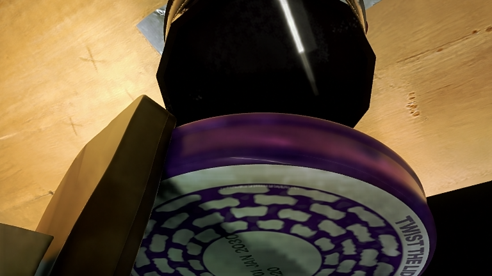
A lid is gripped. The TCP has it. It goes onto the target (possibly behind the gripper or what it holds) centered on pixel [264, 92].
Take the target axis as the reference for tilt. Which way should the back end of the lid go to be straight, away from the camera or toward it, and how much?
Toward the camera, 6 degrees.
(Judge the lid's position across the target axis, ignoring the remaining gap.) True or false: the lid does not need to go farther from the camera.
True
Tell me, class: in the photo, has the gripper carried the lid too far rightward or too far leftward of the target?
It has carried it too far leftward.
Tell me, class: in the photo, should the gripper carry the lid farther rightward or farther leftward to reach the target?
It should carry it farther rightward.
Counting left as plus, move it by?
-0.9 mm
